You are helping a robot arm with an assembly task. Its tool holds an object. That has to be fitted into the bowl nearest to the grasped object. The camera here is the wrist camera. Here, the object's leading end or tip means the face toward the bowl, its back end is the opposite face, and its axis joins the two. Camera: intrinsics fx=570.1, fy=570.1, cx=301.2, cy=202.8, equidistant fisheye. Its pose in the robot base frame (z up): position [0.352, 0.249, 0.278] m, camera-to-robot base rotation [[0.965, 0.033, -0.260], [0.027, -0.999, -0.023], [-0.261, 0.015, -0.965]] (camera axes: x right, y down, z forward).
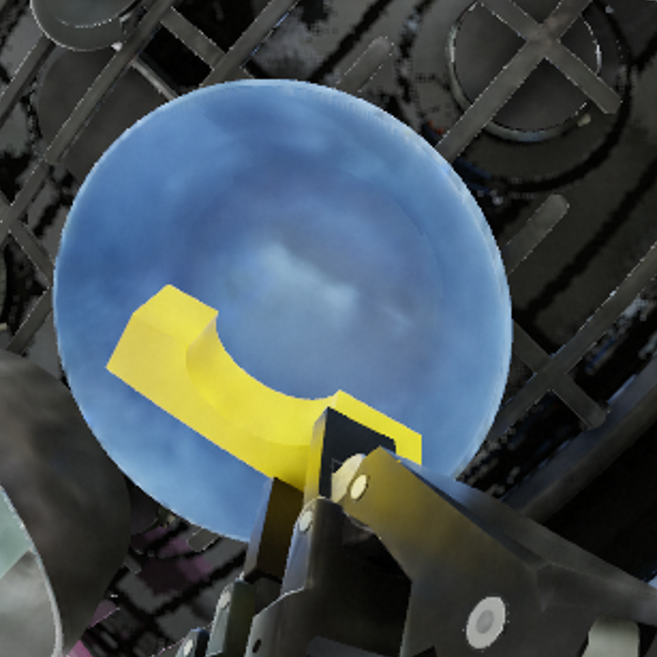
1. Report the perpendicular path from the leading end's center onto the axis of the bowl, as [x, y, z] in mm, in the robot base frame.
[-14.4, 12.2, 0.0]
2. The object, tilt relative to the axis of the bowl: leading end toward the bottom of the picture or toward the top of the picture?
up
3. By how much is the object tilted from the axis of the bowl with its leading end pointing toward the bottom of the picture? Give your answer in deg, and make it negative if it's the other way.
-10
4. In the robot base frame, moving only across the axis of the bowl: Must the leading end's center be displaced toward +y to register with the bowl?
yes
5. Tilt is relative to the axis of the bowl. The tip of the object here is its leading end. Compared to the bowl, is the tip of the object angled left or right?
Left.
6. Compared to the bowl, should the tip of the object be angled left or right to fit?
Right.
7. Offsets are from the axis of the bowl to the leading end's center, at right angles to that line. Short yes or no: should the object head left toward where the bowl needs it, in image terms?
Yes
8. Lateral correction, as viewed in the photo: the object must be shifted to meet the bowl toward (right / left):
Left
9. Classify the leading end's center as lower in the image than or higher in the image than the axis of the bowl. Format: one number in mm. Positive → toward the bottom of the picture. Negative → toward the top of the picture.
13
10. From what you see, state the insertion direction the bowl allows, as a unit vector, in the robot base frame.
[0.00, 0.00, -1.00]
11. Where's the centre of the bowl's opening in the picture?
(250, 334)
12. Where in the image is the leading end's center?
(278, 387)
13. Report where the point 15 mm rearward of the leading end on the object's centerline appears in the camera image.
(265, 412)
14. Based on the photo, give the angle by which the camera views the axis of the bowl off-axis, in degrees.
25
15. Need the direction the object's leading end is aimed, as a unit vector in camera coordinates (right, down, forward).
[0.20, -0.19, 0.96]
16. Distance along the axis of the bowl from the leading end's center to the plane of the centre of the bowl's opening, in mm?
15 mm
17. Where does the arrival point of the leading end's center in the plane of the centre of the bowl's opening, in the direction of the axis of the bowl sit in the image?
(291, 373)
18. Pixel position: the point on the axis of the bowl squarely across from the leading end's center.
(234, 344)
